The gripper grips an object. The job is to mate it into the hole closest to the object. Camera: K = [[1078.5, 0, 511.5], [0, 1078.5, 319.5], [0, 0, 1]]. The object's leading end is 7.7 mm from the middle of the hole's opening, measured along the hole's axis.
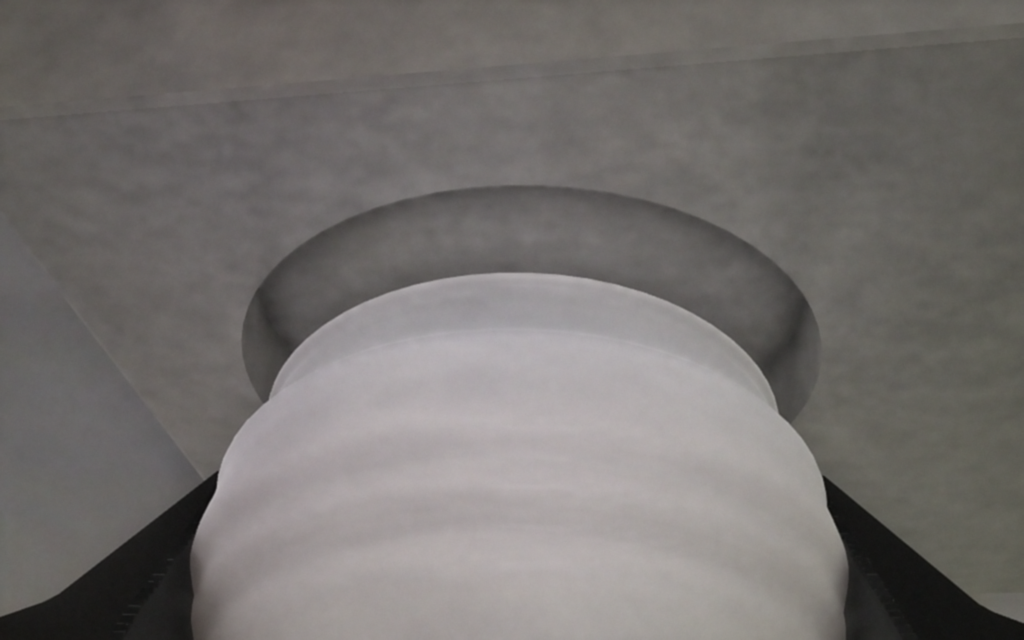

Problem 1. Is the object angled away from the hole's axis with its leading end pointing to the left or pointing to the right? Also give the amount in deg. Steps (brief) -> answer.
Leading end at x=522, y=441
20 mm back along its center line: x=518, y=614
If it were straight, that would be at x=516, y=622
The difference has a component of 1.1 px to the right
At about 10.47 px/mm, that's 1.1 / 10.47 = 0.1 mm
Its tail end leans asin(0.1 / 20) = 0° that way
Answer: 0°
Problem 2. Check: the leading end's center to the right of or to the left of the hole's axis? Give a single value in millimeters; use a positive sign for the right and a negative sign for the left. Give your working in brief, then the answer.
Leading end at x=522, y=441, hole at x=529, y=380
Gap along the axis ≈ 7.7 mm
Pushed straight in, it lands at x=523, y=380
Its miss has a component of 5.7 px to the left
Scale that way ≈ 8.98 px/mm
Offset = 5.7 / 8.98 = 0.6 mm
Answer: -0.6
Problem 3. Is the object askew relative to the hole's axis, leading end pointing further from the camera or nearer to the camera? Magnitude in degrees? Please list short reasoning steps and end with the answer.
If it were straight, the object would be seen about 60° from end-on
It's seen about 55° from end-on
Its tail end leans 60 - 55 = 5° nearer to the camera, so its leading end points further from the camera
Answer: further, 5°
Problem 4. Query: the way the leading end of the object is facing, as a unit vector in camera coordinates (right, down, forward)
[0.02, -0.75, 0.66]
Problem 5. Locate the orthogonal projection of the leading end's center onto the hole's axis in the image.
x=527, y=441
